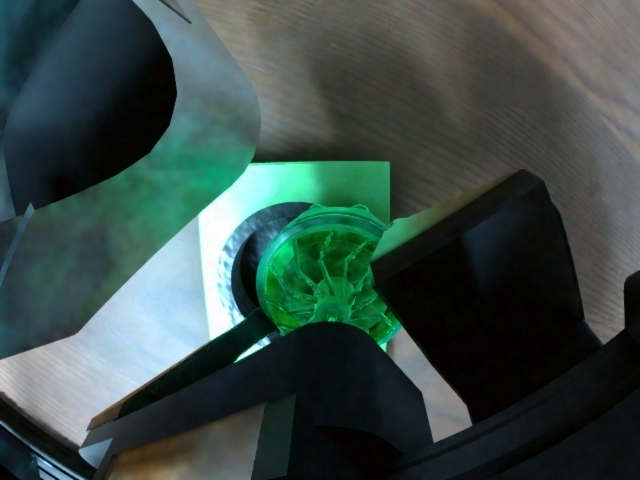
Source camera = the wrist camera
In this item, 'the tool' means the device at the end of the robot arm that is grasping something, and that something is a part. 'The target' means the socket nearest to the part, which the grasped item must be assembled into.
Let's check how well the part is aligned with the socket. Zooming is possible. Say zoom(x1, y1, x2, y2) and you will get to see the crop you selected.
zoom(160, 90, 550, 480)
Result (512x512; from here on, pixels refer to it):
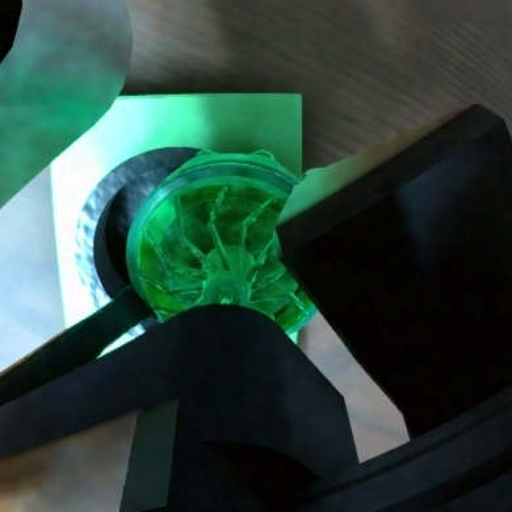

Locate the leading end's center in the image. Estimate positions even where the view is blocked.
(234, 230)

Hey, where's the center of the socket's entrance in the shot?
(178, 253)

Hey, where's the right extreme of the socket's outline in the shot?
(264, 251)

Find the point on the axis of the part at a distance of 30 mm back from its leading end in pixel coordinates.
(227, 287)

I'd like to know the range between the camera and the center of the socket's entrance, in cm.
13.1 cm

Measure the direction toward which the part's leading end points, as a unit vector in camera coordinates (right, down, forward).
[0.11, -0.35, 0.93]

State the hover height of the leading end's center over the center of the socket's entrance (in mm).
7 mm

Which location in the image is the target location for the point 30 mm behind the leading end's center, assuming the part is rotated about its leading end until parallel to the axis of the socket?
(251, 260)

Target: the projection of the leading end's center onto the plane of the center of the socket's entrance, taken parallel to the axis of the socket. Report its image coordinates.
(231, 225)

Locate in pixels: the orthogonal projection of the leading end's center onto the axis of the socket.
(178, 260)

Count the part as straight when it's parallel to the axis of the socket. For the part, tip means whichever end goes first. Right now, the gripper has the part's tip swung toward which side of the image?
Right

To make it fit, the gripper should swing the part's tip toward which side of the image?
Left

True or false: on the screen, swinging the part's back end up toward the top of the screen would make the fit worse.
False

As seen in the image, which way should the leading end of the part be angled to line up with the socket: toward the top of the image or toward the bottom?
bottom

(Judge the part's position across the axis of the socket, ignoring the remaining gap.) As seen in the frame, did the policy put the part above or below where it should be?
Above

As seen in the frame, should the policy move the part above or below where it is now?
Below
